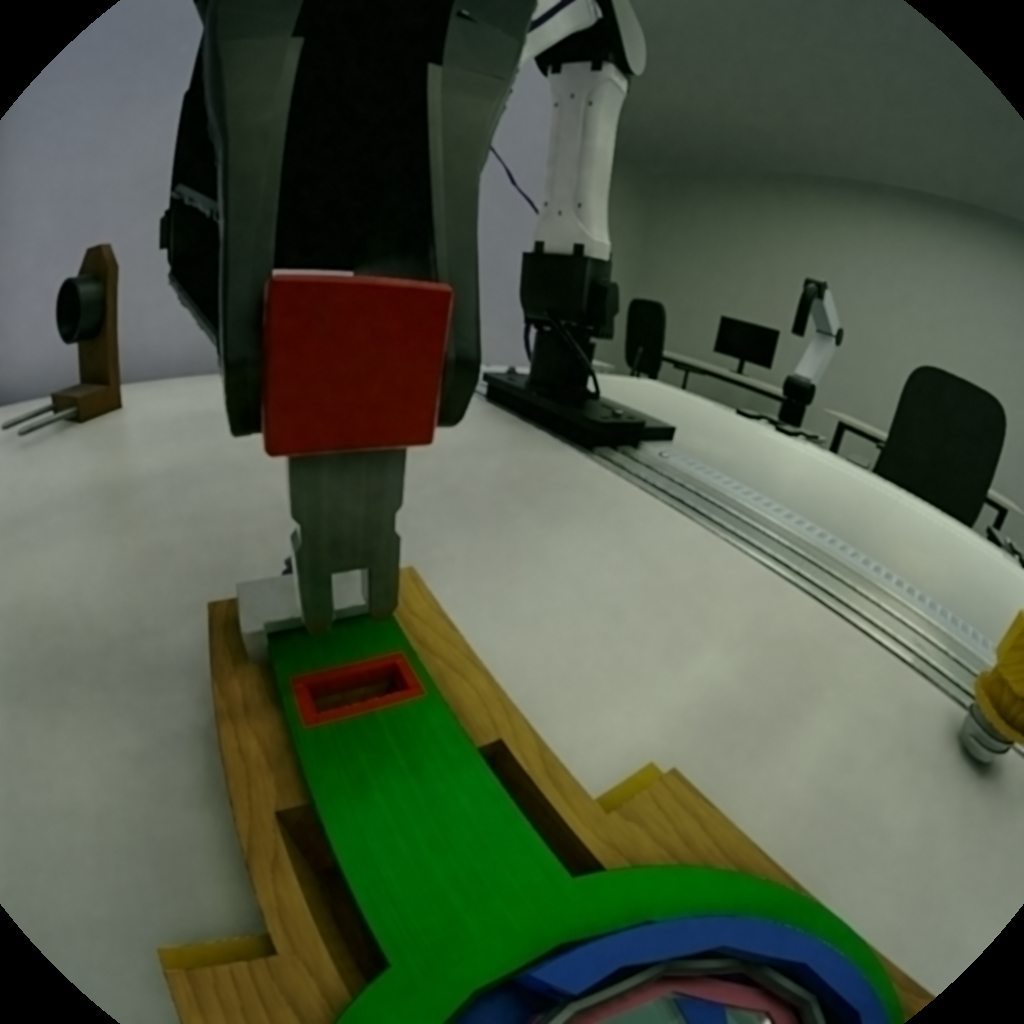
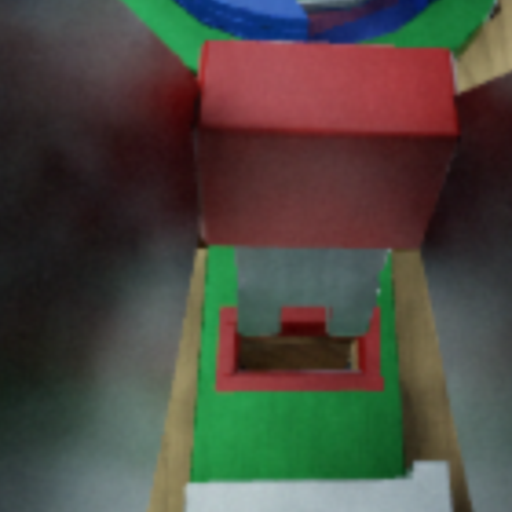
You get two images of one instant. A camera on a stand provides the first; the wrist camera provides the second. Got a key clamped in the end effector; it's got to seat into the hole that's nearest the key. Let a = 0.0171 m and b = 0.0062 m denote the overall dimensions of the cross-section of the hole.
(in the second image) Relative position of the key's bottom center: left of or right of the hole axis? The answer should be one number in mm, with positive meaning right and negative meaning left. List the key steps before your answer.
Bottom at (301, 327), hole at (299, 347)
Gap along the axis ≈ 13.6 mm
Pushed straight in, it lands at (296, 364)
Its miss has a component of 1.0 px left
Scale that way ≈ 7.12 px/mm
Offset = 1.0 / 7.12 = 0.1 mm
So: -0.1

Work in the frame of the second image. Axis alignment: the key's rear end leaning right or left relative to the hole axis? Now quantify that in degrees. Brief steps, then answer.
Bottom at (301, 327)
50 mm back along its center line: (328, 98)
If it were straight, that would be at (333, 102)
The difference has a component of 5.5 px left
At about 11.83 px/mm, that's 5.5 / 11.83 = 0.5 mm
Its rear end leans asin(0.5 / 50) = 1° that way, so its bottom points right
So: 1° left

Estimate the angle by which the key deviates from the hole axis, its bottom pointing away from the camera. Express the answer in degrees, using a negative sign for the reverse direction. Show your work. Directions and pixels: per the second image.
Bottom at (301, 327)
50 mm back along its center line: (328, 98)
If it were straight, that would be at (333, 102)
The difference has a component of 3.5 px away from the camera
At about 9.67 px/mm, that's 3.5 / 9.67 = 0.4 mm
Its rear end leans asin(0.4 / 50) = 0° that way
So: 0

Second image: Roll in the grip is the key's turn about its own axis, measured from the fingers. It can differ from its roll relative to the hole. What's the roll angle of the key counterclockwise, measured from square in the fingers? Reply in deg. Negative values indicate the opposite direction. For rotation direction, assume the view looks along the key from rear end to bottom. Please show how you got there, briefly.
Across its bottom, its midline runs from (245, 326) to (357, 327)
Square in the fingers, that would run from (245, 325) to (357, 328)
So it's rolled about 1° counterclockwise
So: 1

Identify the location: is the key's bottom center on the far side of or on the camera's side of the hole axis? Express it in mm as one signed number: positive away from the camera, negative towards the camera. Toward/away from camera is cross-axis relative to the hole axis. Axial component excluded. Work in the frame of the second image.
-2.4

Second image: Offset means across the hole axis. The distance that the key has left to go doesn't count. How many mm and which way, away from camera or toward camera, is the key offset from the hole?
2.4 mm toward the camera.

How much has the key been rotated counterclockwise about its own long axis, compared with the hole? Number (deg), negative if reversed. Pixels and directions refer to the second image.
-1

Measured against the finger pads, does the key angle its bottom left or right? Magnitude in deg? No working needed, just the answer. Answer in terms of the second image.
0°
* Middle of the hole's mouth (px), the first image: (356, 687)
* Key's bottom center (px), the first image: (349, 623)
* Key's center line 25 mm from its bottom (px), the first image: (345, 484)
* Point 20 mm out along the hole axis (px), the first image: (348, 603)
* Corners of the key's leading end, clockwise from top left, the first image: (305, 624), (386, 609), (393, 621), (310, 638)
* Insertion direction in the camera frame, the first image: [-0.15, 0.88, 0.44]
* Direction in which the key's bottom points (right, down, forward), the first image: [-0.17, 0.88, 0.44]
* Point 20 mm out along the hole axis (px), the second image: (308, 289)
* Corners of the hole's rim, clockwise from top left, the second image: (238, 324), (360, 324), (362, 370), (236, 371)
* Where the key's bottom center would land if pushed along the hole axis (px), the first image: (355, 677)

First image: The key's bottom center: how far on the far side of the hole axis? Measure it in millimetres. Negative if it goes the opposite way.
2.4
